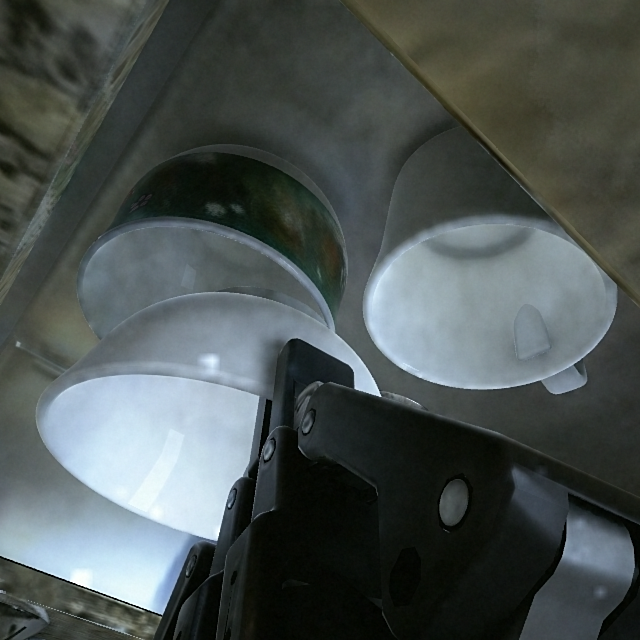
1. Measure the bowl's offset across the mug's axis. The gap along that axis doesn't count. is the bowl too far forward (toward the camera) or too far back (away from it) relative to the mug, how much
too far forward, 18.9 mm
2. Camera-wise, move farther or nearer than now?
Farther
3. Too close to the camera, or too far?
Too close.
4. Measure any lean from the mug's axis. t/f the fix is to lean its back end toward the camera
true
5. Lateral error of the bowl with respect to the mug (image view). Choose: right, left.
Right
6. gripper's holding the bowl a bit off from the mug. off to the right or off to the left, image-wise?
to the right
